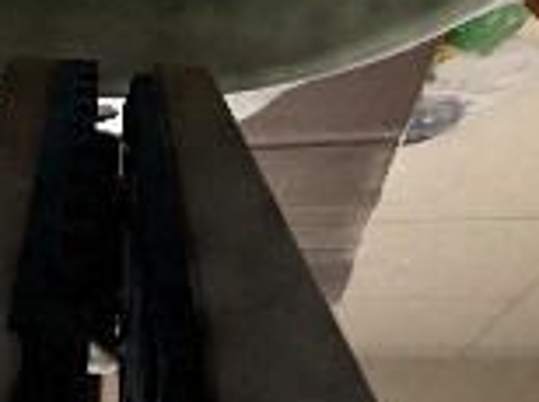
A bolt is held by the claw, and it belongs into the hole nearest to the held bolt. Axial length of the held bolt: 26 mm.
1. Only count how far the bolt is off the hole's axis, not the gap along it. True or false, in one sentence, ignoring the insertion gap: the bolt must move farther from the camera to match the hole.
True, it must move farther from the camera.
